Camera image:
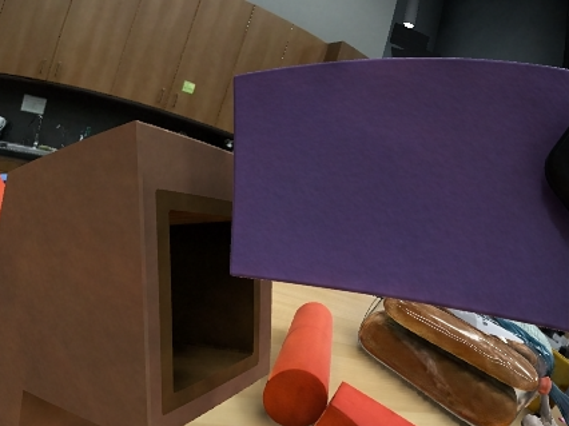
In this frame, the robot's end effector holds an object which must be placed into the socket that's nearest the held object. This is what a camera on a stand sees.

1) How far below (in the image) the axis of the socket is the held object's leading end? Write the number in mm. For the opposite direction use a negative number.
-24.9
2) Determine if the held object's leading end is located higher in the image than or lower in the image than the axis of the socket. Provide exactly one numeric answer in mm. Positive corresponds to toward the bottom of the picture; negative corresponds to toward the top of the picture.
-24.9
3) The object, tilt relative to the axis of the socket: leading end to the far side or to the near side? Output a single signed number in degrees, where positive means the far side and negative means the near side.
-1.3
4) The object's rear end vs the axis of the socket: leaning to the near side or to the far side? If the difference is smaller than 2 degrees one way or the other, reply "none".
none
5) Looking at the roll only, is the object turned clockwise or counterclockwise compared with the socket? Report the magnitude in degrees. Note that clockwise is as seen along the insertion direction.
Clockwise, 1.1 degrees
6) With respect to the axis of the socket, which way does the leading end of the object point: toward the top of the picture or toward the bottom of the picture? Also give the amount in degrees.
Up, 4.0 degrees
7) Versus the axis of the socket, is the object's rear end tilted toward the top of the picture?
No
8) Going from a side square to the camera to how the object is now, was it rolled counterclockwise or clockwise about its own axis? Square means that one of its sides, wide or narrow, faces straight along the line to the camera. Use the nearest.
Clockwise
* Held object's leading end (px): x=271, y=186
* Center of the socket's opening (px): x=219, y=295
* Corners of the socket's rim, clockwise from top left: x=168, y=209, x=253, y=219, x=253, y=354, x=173, y=393
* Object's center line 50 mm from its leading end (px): x=507, y=202
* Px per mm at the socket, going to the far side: 2.2
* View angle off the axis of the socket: 58.4 degrees
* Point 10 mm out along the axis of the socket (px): x=256, y=297
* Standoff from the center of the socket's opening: 14.8 mm
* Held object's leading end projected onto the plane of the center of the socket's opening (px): x=214, y=191
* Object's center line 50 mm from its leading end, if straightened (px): x=508, y=182
